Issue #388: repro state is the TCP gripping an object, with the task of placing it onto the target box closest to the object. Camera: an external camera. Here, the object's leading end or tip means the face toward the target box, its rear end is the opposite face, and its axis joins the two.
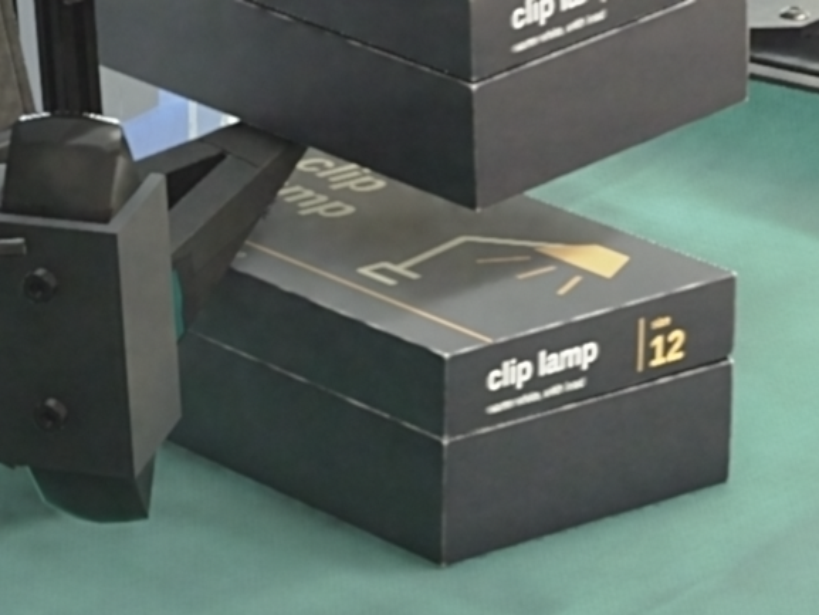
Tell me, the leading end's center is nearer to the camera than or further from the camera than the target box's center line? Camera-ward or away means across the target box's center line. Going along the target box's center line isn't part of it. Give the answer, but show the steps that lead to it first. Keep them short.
Leading end at [403, 78], target box at [396, 233]
Gap along the axis ≈ 31.7 mm
Pushed straight on, it lands at [402, 206]
Its miss has a component of 27.1 px further from the camera
Scale that way ≈ 1.31 px/mm
Offset = 27.1 / 1.31 = 20.7 mm
Answer: further
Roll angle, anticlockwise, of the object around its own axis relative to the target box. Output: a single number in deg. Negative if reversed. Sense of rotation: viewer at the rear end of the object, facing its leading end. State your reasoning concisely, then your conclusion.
Across its leading end, its midline runs from [265, 132] to [536, 27]
Matched to the target box, that would run from [257, 128] to [544, 31]
So it's rolled about 4° anticlockwise
Answer: 4
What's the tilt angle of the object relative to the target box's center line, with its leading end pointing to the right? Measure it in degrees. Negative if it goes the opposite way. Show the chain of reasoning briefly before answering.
Leading end at [403, 78]
10 mm back along its center line: [402, 39]
If it were straight, that would be at [404, 38]
The difference has a component of 1.8 px to the left
At about 4.24 px/mm, that's 1.8 / 4.24 = 0.4 mm
Its rear end leans asin(0.4 / 10) = 2° that way, so its leading end points to the right
Answer: 2
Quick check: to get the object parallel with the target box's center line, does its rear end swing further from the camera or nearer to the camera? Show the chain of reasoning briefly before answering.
If it were straight, the object would be seen about 73° from end-on
It's seen about 68° from end-on
Its rear end leans 73 - 68 = 5° nearer to the camera, so its leading end points further from the camera
Answer: further
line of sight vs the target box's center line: 72 degrees
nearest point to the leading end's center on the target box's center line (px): [398, 104]
